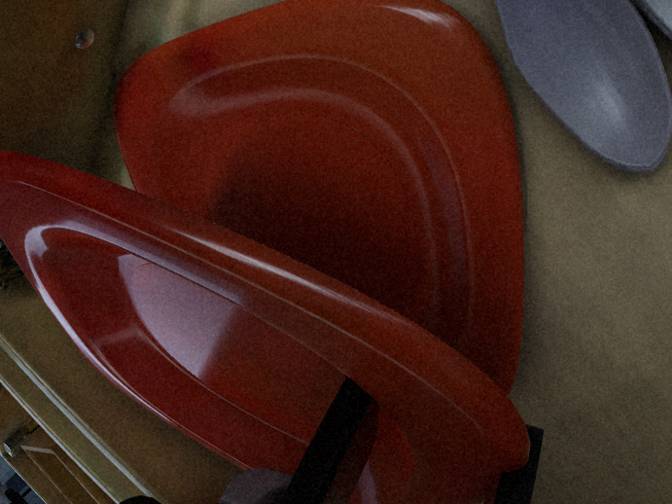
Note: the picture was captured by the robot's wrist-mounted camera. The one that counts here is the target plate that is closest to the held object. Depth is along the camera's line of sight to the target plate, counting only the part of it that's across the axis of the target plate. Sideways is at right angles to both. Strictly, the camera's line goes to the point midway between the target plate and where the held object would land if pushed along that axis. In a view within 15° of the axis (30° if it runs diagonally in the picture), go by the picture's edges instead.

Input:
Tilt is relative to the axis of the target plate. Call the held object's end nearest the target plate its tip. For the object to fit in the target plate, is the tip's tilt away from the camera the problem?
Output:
No
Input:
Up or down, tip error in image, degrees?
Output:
Up 10°
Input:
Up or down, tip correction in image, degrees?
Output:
Down 10°
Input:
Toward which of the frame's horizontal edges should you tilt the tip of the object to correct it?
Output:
Toward the bottom edge
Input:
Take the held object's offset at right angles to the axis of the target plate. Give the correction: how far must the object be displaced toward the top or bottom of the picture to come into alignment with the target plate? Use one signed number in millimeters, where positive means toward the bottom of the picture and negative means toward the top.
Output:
-17 mm
